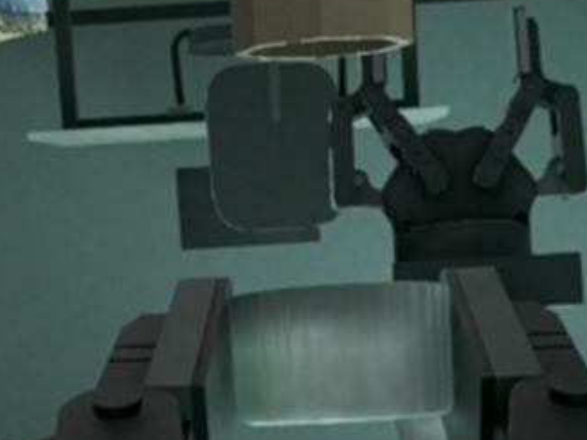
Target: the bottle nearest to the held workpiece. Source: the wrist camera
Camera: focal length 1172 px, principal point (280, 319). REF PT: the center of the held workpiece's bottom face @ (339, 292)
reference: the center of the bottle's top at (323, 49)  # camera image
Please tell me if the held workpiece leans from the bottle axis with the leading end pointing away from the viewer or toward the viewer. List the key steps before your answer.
Leading end at (339, 292)
10 mm back along its center line: (343, 369)
If it were straight, that would be at (343, 368)
The difference has a component of 2.1 px toward the viewer
At about 1.23 px/mm, that's 2.1 / 1.23 = 1.7 mm
Its rear end leans asin(1.7 / 10) = 10° that way, so its leading end points away from the viewer
Answer: away
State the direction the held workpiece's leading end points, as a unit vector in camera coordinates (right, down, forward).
[-0.05, -1.00, 0.06]
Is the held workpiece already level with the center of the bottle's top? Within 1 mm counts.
no
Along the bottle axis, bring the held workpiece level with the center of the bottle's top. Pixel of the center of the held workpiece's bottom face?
(325, 44)
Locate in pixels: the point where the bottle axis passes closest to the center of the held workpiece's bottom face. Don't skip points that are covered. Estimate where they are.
(337, 289)
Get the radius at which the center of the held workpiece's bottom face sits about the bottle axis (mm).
5.0 mm
